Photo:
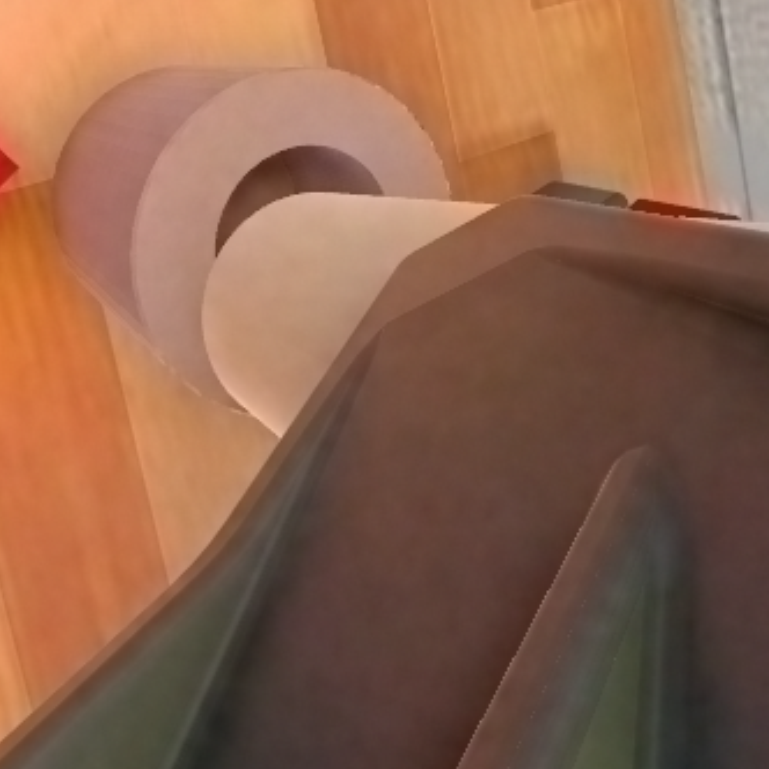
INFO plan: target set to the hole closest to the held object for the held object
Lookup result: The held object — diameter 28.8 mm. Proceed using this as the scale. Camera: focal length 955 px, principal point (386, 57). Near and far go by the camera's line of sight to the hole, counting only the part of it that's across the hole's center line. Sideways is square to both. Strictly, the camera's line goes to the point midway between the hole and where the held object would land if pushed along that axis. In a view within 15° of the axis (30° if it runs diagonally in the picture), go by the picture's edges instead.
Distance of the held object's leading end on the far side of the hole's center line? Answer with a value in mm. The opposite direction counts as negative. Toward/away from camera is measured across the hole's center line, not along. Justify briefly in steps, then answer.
Leading end at (312, 306), hole at (307, 241)
Gap along the axis ≈ 22.6 mm
Pushed straight in, it lands at (248, 272)
Its miss has a component of 40.8 px closer to the camera
Scale that way ≈ 6.03 px/mm
Offset = 40.8 / 6.03 = 6.8 mm
Answer: -6.8
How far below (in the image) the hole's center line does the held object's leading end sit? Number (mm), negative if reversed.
7.7
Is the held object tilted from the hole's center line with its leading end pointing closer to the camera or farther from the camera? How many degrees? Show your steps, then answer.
If it were straight, the held object would be seen about 28° from end-on
It's seen about 21° from end-on
Its tail end leans 28 - 21 = 7° closer to the camera, so its leading end points farther from the camera
Answer: 7° farther
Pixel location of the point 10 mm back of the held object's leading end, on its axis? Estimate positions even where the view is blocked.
(341, 317)
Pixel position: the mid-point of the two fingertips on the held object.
(598, 368)
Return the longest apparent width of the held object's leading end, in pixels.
235
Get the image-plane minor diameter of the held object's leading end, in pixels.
211
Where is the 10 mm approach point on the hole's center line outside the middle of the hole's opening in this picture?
(336, 253)
